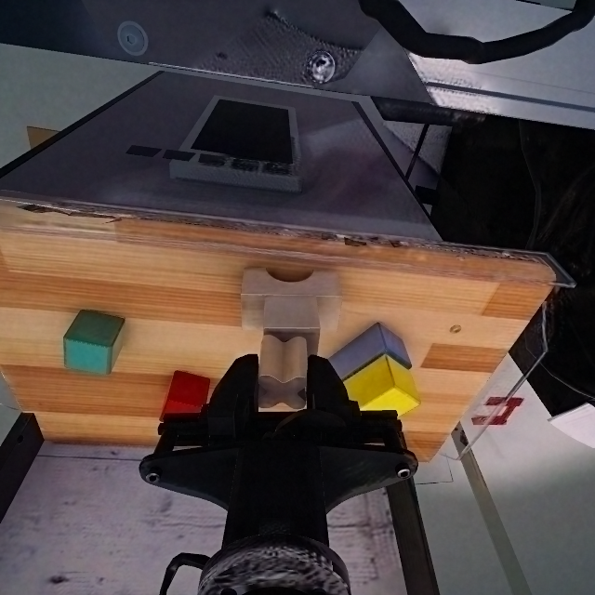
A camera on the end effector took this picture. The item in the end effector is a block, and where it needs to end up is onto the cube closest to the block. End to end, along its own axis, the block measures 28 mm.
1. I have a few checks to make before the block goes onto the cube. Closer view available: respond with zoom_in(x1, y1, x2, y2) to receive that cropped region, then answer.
zoom_in(230, 280, 390, 440)
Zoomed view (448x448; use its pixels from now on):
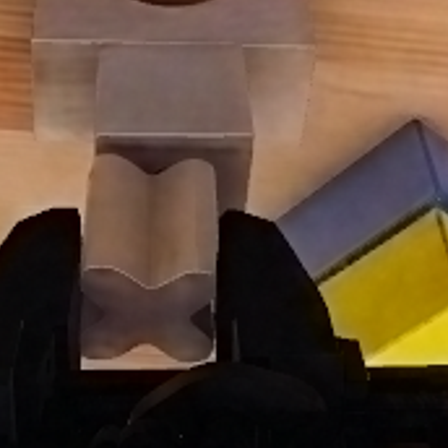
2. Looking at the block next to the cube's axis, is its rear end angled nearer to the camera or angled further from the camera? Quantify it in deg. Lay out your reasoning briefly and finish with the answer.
If it were straight, the block would be seen about 47° from end-on
It's seen about 44° from end-on
Its rear end leans 47 - 44 = 3° nearer to the camera, so its leading end points further from the camera
Answer: Nearer, 3 deg
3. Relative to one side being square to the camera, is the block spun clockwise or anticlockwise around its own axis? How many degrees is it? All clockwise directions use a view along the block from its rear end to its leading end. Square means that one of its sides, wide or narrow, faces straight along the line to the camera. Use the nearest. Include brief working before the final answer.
Across its leading end, its midline runs from (87, 199) to (211, 204)
Square to the camera, that would run from (87, 201) to (212, 202)
So it's rolled about 2° clockwise
Answer: Clockwise, 2 deg
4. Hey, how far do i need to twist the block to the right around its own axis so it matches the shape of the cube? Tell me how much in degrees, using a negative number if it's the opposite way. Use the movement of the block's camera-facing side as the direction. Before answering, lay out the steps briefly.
Across its leading end, its midline runs from (87, 199) to (211, 204)
Matched to the cube, that would run from (87, 201) to (212, 203)
So it's rolled about 1° to the right
Answer: -1
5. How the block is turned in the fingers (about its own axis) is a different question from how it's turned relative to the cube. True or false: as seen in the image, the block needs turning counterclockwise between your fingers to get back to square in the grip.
True
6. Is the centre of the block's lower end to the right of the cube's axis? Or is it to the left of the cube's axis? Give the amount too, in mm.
Left, 4.4 mm
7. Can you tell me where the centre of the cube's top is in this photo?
(172, 190)
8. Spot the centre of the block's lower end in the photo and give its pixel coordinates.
(149, 202)
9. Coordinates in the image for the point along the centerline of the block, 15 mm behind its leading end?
(149, 261)
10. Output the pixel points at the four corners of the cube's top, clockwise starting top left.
(93, 134), (256, 136), (244, 241), (94, 241)
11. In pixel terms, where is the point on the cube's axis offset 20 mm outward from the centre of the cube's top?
(175, 271)
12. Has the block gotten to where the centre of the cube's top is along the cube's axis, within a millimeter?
No
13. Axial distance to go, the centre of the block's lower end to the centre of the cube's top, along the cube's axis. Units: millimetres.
3.3 mm
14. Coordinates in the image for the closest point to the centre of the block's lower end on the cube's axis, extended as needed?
(172, 202)
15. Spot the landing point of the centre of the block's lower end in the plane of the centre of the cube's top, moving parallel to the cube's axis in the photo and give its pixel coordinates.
(149, 189)
